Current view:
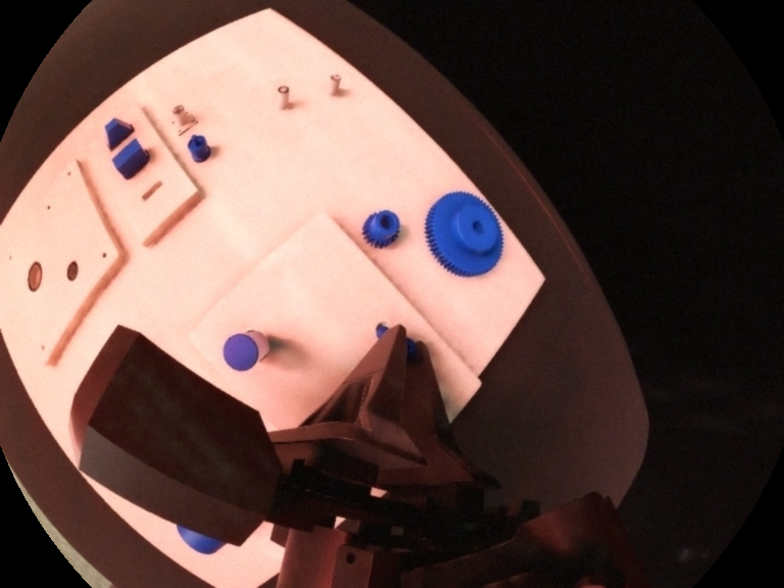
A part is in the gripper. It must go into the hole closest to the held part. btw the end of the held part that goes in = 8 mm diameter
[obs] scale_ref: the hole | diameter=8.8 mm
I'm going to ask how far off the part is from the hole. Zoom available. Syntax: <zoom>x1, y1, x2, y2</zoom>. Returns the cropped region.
<zoom>330, 260, 440, 370</zoom>
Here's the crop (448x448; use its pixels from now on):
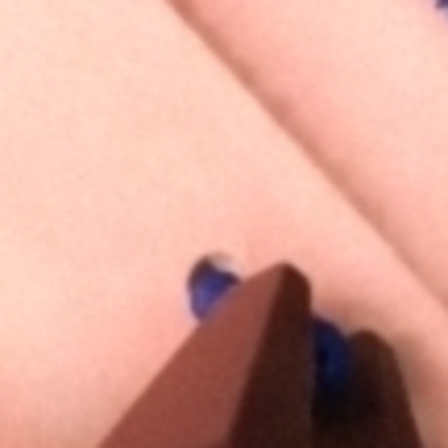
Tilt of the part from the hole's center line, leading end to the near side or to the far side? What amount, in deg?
Hard to tell from this view: somewhere between 19 deg to the near side and 40 deg to the far side. I'd look again from closer, or from another side.
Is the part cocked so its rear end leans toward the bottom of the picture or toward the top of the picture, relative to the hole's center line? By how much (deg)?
Can't tell exactly from this view: somewhere between 10 deg up and 49 deg down. A closer look or another angle would help.
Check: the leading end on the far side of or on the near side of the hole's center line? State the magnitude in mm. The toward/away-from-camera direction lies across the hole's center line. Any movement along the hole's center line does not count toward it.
Near side, 0.9 mm
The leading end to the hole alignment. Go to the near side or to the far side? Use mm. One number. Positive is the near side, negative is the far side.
-0.9
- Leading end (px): (216, 296)
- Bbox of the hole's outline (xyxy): [188, 253, 249, 317]
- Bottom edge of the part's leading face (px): (210, 325)
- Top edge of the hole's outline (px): (221, 252)
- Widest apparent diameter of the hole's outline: 64 px
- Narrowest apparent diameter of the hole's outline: 60 px
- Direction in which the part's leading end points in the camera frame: [-0.40, -0.19, 0.90]
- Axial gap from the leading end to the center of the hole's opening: 1.8 mm
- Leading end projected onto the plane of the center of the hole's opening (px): (212, 296)
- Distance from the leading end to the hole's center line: 1.9 mm
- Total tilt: 18 deg
